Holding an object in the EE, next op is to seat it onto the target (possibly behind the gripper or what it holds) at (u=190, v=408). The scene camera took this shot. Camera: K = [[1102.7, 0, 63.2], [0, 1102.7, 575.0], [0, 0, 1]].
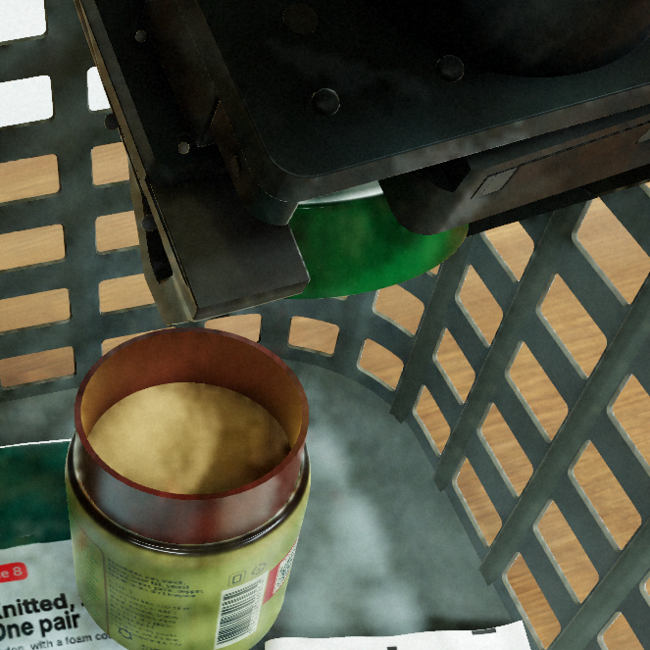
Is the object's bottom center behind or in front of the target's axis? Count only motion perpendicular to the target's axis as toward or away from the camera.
Behind
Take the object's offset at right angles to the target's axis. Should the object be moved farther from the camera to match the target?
No
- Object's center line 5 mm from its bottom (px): (313, 206)
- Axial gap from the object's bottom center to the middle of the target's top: 4.33 cm
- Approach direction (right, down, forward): [0.05, 0.57, 0.82]
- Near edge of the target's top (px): (177, 500)
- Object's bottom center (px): (313, 227)
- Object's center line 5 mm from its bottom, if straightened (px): (316, 209)
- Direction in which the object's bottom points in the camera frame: [0.14, 0.74, 0.66]
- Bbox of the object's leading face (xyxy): [166, 167, 468, 300]
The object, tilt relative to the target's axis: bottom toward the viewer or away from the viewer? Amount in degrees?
13° toward
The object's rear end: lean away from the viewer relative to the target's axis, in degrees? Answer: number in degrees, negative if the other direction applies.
+13
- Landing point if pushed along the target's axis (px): (290, 366)
